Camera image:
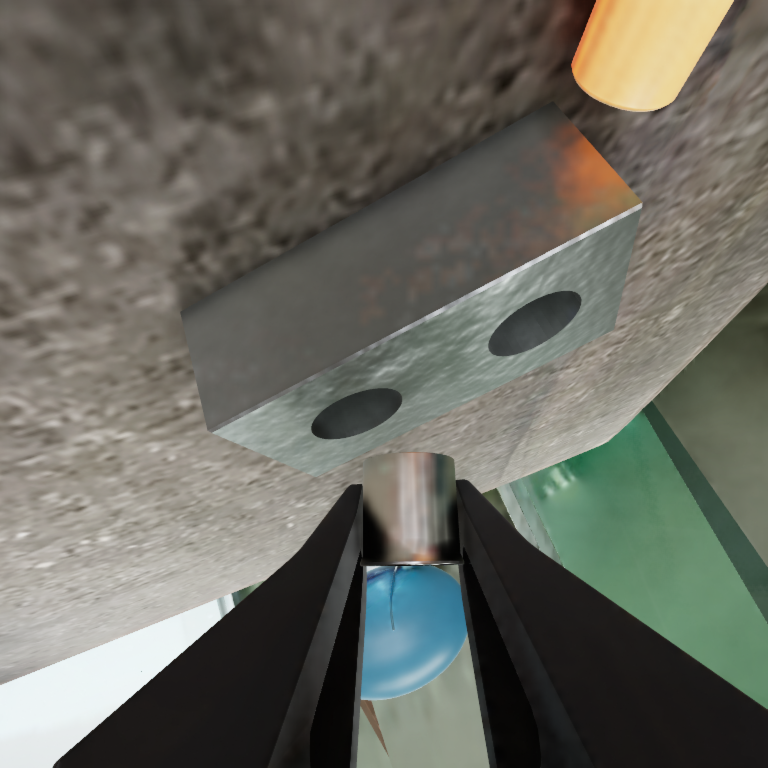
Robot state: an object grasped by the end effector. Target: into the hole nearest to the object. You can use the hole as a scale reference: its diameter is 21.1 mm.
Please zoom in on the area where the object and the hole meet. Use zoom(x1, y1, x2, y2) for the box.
zoom(250, 300, 550, 600)
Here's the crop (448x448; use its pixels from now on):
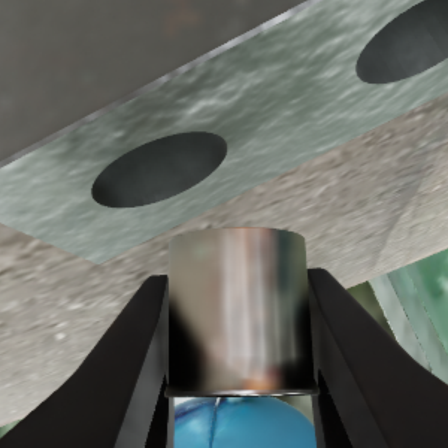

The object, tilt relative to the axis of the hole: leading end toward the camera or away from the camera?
Toward

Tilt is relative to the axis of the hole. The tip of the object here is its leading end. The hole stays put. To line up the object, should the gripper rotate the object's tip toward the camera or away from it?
Rotate the tip 5.4° away from the camera.

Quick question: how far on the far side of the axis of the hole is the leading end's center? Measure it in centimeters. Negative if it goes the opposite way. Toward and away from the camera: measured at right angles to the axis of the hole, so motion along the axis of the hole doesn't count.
0.14

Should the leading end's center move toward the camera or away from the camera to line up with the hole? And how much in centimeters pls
0.14 cm toward

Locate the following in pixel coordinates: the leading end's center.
[236, 241]

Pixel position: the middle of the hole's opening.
[160, 172]

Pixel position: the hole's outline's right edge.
[227, 144]

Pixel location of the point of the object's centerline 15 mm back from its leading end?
[240, 353]

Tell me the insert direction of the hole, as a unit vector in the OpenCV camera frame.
[-0.36, -0.82, 0.44]

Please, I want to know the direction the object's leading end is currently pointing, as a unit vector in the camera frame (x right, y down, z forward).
[-0.02, -0.94, 0.35]

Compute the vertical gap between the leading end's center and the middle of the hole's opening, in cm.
1.37

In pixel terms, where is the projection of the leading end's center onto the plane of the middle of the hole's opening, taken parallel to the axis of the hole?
[201, 159]

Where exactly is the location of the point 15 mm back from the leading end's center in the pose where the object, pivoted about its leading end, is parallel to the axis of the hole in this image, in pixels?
[279, 343]
